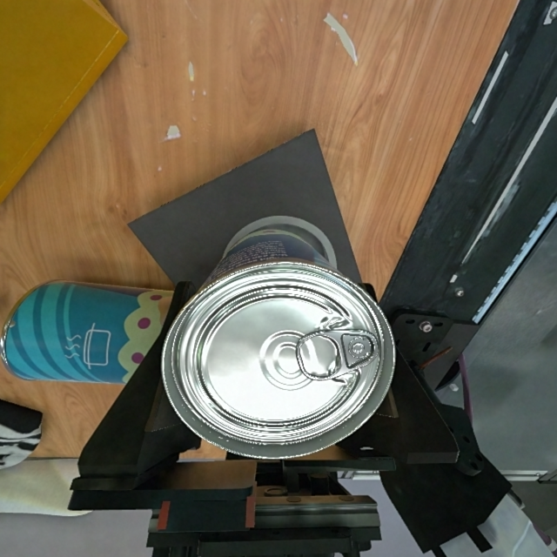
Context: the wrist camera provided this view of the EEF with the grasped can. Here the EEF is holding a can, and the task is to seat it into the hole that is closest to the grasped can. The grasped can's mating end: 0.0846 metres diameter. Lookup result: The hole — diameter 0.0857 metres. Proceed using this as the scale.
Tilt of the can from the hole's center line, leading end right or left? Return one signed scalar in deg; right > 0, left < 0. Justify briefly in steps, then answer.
Leading end at (271, 280)
50 mm back along its center line: (274, 305)
If it were straight, that would be at (274, 319)
The difference has a component of 1.9 px right
At about 1.6 px/mm, that's 1.9 / 1.6 = 1.2 mm
Its tail end leans asin(1.2 / 50) = 1° that way, so its leading end points left
Answer: -1

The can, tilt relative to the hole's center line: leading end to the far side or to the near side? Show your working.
Leading end at (271, 280)
50 mm back along its center line: (274, 305)
If it were straight, that would be at (274, 319)
The difference has a component of 12.2 px to the near side
At about 1.29 px/mm, that's 12.2 / 1.29 = 9.5 mm
Its tail end leans asin(9.5 / 50) = 11° that way, so its leading end points to the far side
Answer: Far side

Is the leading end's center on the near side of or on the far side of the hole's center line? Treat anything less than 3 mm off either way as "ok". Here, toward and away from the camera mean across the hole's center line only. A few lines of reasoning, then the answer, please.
Leading end at (271, 280), hole at (279, 273)
Gap along the axis ≈ 8.6 mm
Pushed straight in, it lands at (271, 275)
Its miss has a component of 1.3 px to the far side
Scale that way ≈ 1.04 px/mm
Offset = 1.3 / 1.04 = 1.2 mm
Answer: ok

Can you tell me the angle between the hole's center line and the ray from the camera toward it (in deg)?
28

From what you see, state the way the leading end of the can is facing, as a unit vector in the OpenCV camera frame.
[-0.06, -0.30, 0.95]

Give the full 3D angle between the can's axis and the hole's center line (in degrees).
11

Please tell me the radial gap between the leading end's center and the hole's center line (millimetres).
7.2
